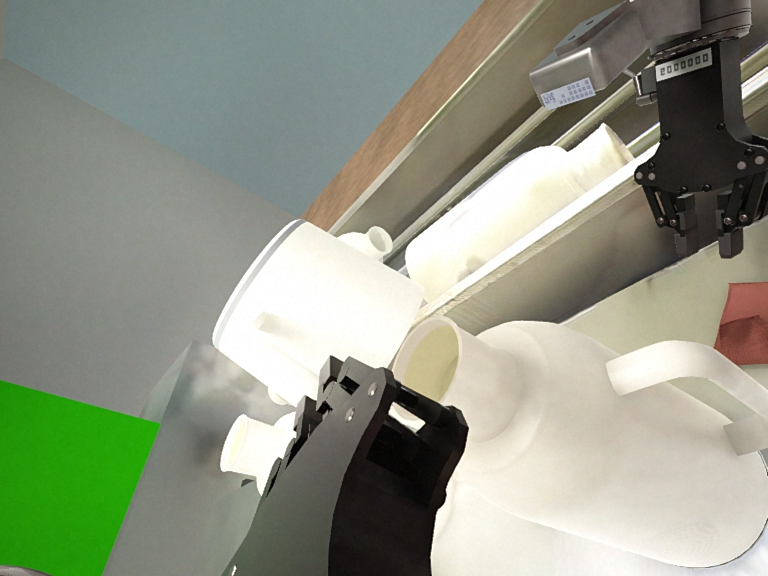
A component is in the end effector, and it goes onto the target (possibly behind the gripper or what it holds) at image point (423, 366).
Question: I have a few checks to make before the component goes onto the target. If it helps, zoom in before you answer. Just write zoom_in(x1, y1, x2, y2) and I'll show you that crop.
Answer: zoom_in(180, 170, 550, 540)
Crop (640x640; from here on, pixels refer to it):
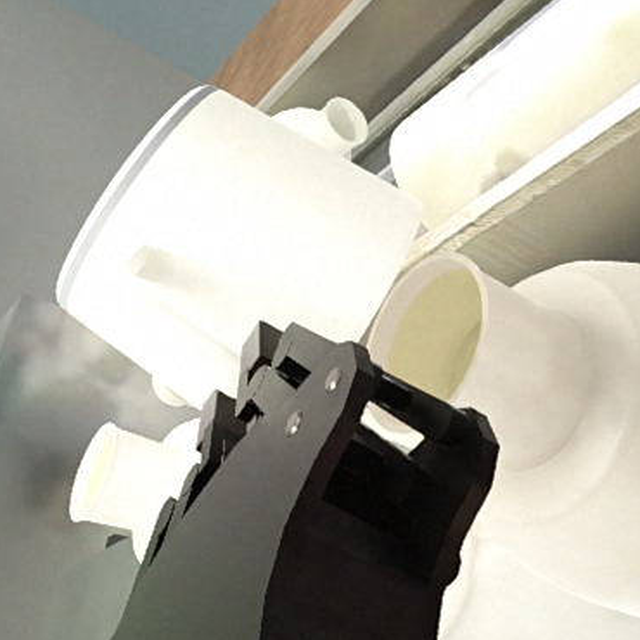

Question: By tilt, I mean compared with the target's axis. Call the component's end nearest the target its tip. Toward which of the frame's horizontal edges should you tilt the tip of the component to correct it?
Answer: Toward the top edge

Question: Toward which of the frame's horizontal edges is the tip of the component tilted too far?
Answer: Toward the bottom edge

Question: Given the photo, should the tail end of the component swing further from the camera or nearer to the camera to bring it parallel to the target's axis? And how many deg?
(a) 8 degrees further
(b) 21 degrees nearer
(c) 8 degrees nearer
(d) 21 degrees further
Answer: b

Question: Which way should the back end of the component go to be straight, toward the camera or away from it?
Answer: Toward the camera, by 21°.

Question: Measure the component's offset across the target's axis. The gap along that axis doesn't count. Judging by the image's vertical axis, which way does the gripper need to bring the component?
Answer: Up

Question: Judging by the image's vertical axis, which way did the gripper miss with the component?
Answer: Down

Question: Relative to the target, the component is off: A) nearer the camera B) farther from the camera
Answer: B

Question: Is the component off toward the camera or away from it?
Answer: away

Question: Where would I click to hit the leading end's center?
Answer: (340, 323)

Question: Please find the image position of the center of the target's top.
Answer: (420, 339)

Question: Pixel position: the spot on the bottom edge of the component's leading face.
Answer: (260, 450)

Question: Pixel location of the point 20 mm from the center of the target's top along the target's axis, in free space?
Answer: (372, 317)

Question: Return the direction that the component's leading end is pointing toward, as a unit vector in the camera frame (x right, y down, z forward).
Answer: [0.83, 0.55, 0.07]

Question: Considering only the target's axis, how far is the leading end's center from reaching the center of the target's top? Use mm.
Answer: 28.6 mm

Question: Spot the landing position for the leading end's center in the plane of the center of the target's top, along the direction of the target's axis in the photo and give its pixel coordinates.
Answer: (410, 352)
